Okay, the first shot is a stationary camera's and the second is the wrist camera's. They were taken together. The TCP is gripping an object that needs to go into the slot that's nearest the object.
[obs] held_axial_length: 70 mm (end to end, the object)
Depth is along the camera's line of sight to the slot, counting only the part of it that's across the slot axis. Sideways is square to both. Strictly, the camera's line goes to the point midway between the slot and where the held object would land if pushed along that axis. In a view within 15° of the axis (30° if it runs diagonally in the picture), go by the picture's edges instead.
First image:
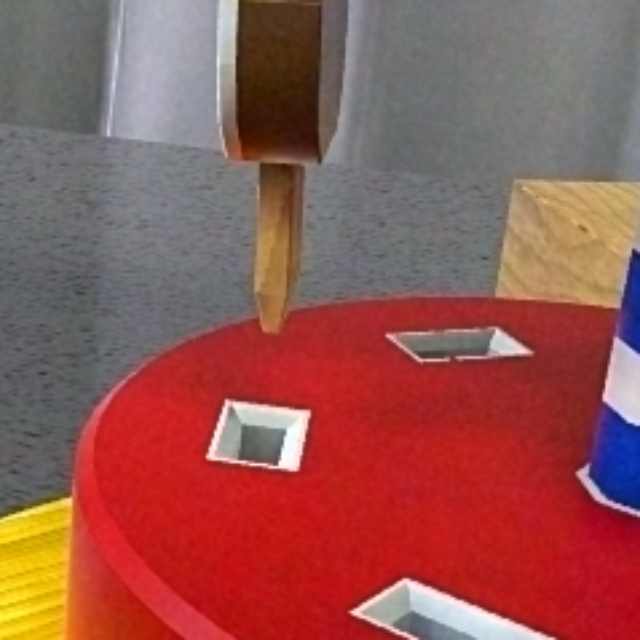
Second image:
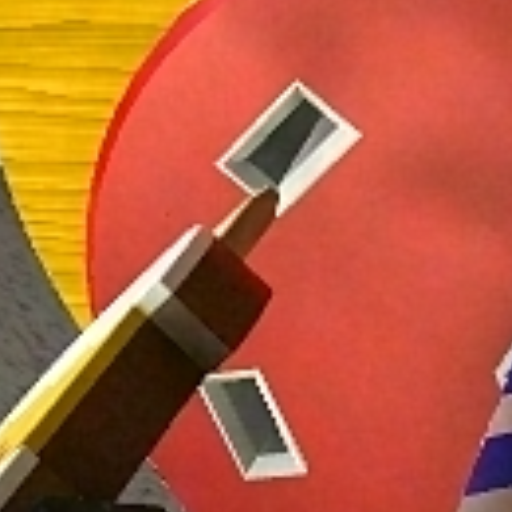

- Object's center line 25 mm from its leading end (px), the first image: [287, 38]
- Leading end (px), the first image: [276, 322]
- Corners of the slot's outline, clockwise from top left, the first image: [235, 405], [298, 414], [286, 464], [220, 455]
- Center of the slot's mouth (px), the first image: [260, 434]
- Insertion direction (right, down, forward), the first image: [-0.10, 0.92, 0.37]
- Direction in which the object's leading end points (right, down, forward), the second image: [0.42, -0.46, 0.78]
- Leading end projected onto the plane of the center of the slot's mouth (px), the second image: [290, 150]
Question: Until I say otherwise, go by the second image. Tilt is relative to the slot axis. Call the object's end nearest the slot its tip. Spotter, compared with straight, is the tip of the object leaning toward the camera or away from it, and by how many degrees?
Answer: Away from the camera, 2°
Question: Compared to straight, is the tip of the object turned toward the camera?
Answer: No
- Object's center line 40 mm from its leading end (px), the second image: [46, 473]
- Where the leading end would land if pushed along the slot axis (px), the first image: [263, 433]
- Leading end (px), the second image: [252, 212]
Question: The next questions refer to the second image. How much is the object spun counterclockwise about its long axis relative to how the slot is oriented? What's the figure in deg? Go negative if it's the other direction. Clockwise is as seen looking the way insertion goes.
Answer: -2
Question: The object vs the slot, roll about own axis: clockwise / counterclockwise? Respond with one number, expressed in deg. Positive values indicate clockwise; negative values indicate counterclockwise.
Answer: 2
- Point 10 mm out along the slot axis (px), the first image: [272, 330]
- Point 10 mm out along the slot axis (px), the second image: [251, 206]
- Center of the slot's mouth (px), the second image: [287, 150]
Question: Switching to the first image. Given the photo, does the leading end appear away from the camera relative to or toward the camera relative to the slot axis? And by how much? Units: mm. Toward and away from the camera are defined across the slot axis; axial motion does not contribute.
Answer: Away, 0.2 mm
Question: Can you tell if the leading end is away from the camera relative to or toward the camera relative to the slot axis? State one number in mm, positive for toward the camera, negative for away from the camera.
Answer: -0.2
